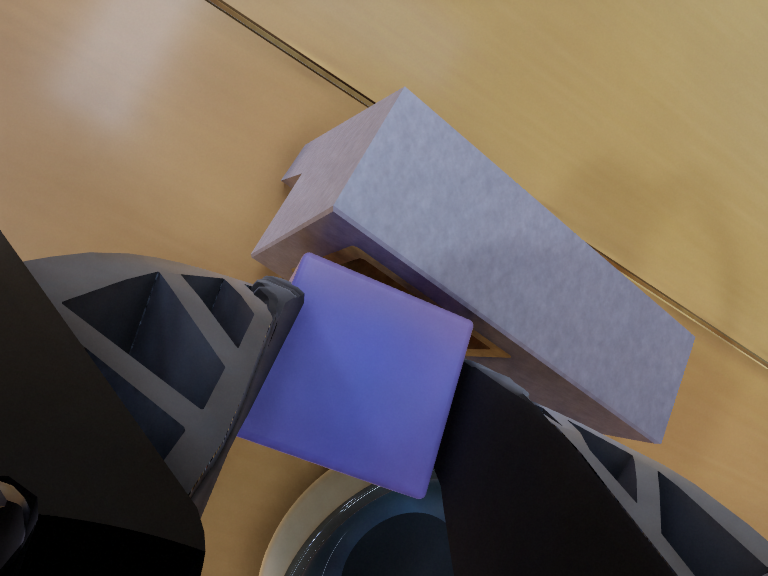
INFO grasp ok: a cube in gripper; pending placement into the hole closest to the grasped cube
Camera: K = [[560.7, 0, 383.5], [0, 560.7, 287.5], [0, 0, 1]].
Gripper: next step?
Tilt the cube's tail end 9 degrees left, pivoting on its leading end. Roll it 12 degrees clockwise, as seen from its tail end. Move the cube 4.3 mm right and 13.5 mm away from the camera. Then slide it straight in.
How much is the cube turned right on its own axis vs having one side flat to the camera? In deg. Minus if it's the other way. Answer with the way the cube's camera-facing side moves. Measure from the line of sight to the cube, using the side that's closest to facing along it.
11
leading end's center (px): (370, 304)
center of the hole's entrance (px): (392, 310)
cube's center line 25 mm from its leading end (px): (321, 440)
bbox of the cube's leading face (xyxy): [282, 248, 476, 345]
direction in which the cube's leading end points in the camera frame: [0.31, -0.89, 0.32]
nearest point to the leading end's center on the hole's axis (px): (381, 330)
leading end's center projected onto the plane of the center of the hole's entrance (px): (382, 281)
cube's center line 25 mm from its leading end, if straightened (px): (301, 432)
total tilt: 9 degrees
